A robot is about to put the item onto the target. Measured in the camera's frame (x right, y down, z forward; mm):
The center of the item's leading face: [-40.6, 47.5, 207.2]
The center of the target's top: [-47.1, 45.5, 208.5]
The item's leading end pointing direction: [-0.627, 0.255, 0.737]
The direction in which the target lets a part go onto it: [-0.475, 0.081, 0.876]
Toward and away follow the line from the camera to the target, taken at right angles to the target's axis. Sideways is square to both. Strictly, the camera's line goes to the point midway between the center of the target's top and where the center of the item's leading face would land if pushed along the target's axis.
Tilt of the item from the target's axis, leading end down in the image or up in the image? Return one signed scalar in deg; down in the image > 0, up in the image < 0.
14
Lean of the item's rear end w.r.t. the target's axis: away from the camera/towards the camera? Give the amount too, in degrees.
6° away
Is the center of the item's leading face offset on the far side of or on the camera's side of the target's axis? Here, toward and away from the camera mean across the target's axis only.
Far side
